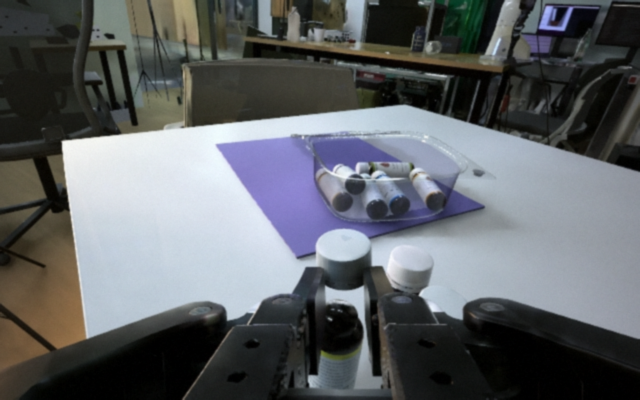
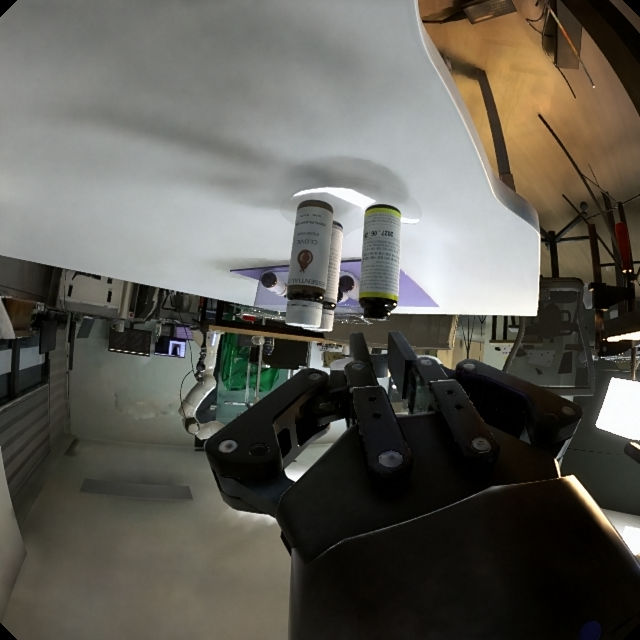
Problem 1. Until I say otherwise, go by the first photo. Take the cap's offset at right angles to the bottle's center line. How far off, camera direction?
1.9 mm too far from the camera.
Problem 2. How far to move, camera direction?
1.9 mm toward the camera.
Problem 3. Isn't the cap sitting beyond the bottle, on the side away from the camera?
Yes
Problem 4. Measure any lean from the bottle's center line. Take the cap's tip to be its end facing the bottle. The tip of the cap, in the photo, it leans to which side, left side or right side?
right
